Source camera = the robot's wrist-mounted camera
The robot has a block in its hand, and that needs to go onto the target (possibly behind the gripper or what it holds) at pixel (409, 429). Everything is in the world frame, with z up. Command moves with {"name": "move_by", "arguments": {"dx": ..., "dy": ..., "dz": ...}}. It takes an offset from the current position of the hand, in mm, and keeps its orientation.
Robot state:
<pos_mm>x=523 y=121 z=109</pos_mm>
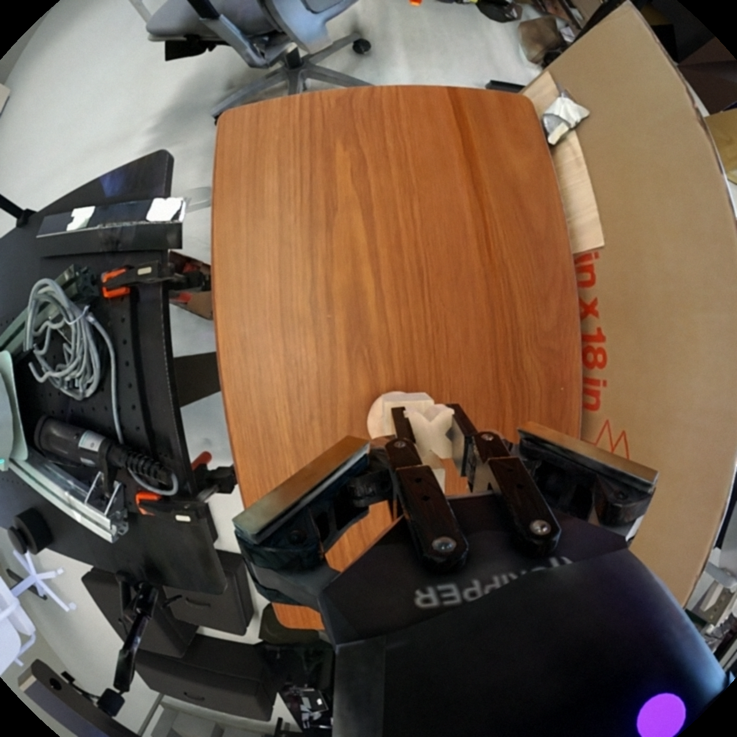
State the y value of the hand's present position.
121 mm
